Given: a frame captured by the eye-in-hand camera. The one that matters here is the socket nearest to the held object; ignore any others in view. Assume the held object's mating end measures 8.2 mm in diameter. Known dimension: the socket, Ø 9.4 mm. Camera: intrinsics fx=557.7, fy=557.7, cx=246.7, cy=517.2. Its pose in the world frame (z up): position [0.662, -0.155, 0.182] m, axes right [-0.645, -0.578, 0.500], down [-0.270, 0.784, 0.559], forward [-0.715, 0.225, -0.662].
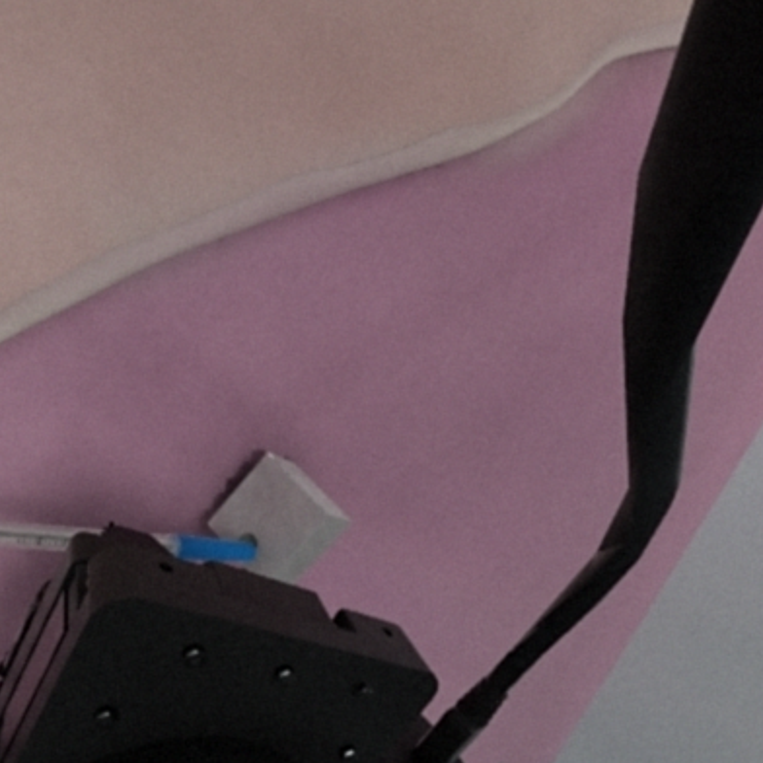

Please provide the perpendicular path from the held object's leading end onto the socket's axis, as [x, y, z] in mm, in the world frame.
[1.3, -1.1, -4.4]
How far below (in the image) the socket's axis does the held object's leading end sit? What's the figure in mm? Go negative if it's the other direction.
3.5
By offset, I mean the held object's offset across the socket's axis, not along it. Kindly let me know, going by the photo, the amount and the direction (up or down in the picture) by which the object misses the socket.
Down, 3.5 mm
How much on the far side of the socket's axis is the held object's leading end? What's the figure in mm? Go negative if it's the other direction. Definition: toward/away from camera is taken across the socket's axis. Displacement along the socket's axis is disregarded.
-3.3
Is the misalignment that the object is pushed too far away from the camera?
No
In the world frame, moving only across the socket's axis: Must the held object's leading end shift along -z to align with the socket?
yes
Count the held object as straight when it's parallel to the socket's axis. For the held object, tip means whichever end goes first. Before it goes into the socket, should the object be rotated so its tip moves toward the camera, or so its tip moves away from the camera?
It should be rotated so its tip moves away from the camera.
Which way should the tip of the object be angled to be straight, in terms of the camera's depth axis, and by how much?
Away from the camera, 15°
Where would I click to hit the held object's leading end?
(250, 552)
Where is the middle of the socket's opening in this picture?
(247, 543)
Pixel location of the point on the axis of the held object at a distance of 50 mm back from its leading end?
(153, 545)
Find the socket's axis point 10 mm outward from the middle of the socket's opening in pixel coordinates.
(235, 542)
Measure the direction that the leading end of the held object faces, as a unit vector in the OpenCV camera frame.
[0.68, 0.10, 0.72]
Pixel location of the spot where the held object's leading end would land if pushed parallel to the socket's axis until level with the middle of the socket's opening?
(253, 552)
